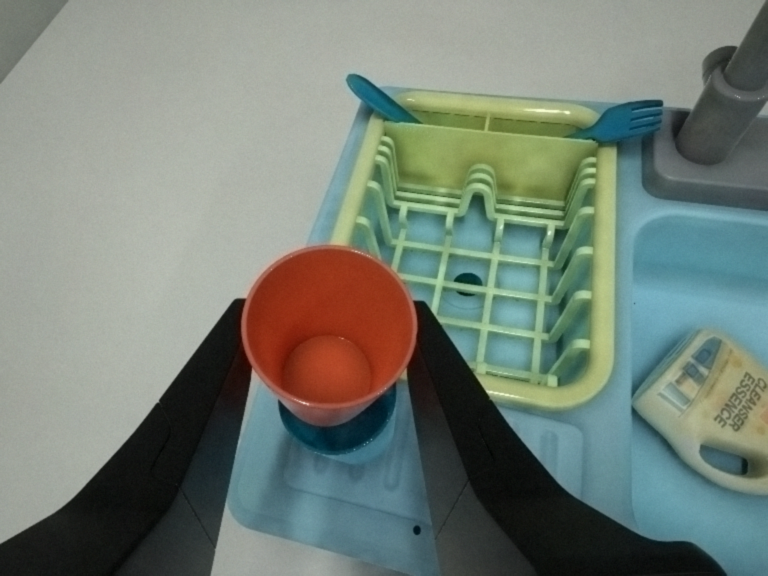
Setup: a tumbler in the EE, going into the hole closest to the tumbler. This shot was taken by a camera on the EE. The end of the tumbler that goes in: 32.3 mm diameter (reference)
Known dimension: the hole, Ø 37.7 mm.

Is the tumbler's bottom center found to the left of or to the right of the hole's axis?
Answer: left

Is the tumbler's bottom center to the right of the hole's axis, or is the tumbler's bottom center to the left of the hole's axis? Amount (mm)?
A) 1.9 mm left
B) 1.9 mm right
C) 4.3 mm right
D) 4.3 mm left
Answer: A

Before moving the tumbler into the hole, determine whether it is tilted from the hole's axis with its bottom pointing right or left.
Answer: left

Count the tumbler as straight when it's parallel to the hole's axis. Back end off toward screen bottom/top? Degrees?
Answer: Toward screen bottom, 3°

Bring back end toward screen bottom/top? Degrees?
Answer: Toward screen top, 3°

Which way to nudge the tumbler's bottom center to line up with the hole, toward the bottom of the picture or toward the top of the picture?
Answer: down

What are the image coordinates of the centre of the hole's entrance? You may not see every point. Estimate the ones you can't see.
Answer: [336, 392]

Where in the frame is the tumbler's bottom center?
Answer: [327, 379]

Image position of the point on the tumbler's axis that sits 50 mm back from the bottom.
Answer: [331, 325]

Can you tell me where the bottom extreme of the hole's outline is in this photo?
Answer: [334, 451]

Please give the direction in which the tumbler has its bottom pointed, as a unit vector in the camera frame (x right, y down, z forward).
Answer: [-0.12, 0.42, 0.90]

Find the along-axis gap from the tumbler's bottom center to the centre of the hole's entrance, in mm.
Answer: 7.5 mm

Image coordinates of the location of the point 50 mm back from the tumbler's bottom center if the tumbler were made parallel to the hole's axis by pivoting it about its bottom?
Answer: [284, 314]

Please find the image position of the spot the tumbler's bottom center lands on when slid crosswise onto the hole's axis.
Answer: [332, 385]

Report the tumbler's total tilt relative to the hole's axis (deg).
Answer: 13 deg
